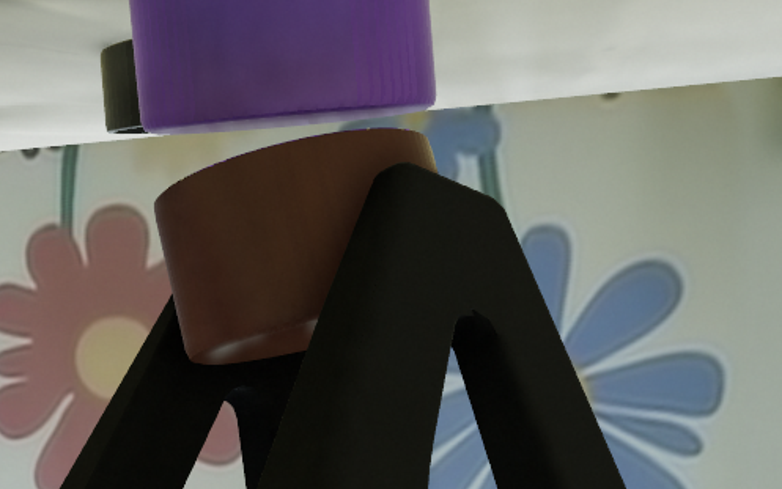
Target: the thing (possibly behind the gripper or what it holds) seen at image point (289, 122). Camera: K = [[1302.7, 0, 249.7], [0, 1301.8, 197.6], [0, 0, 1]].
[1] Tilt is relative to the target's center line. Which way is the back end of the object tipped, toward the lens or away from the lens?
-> Toward the lens
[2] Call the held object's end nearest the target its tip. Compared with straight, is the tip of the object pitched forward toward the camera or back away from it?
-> The tip is pitched back away from the camera.
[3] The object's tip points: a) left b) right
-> a
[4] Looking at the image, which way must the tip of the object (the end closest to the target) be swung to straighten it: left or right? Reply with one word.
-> right
